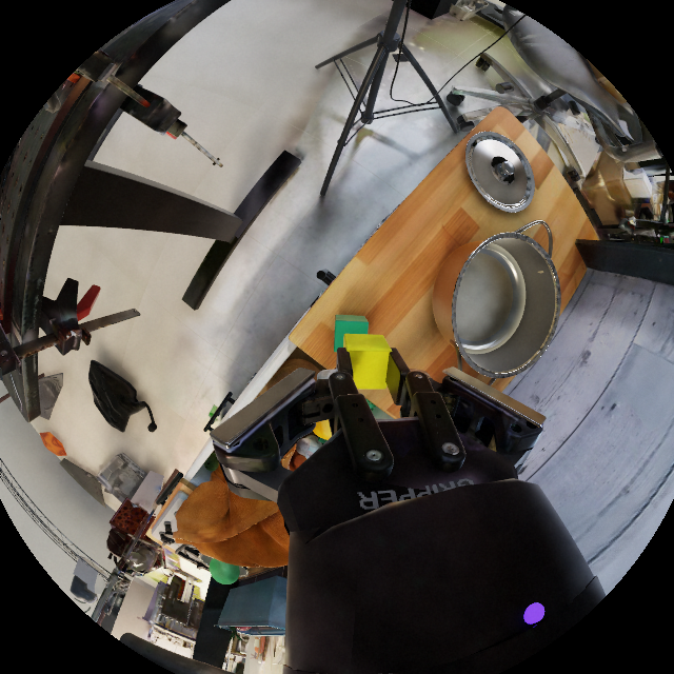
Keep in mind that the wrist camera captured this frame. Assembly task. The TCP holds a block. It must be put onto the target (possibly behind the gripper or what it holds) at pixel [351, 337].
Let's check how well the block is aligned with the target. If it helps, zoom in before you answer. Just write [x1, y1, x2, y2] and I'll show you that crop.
[300, 290, 410, 400]
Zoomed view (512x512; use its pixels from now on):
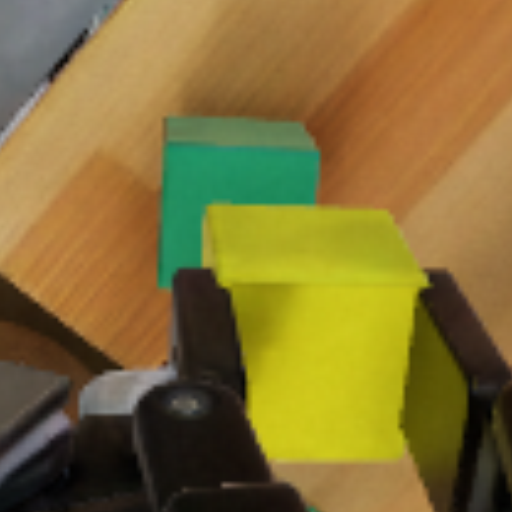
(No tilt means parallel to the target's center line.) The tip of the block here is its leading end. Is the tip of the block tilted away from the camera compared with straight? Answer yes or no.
no
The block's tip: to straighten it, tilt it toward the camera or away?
Away, by 6°.
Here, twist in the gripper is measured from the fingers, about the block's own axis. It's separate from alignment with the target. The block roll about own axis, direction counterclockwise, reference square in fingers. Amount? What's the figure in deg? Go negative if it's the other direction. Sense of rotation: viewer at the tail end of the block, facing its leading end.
-1
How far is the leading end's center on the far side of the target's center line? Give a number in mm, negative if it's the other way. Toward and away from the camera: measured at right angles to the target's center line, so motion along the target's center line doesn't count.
2.6
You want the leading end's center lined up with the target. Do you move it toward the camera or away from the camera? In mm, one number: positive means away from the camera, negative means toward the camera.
-2.6
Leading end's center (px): (290, 288)
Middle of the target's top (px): (238, 221)
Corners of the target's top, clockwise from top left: (165, 143), (320, 151), (307, 296), (157, 289)
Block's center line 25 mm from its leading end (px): (312, 361)
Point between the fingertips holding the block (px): (310, 320)
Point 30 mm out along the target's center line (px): (249, 271)
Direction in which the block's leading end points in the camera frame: [-0.04, -0.36, 0.93]
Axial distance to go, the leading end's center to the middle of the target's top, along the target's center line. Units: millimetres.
Hard to tell from this far: about 32 to 55 mm. A closer look would help.
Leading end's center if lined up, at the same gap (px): (252, 283)
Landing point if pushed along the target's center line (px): (270, 226)
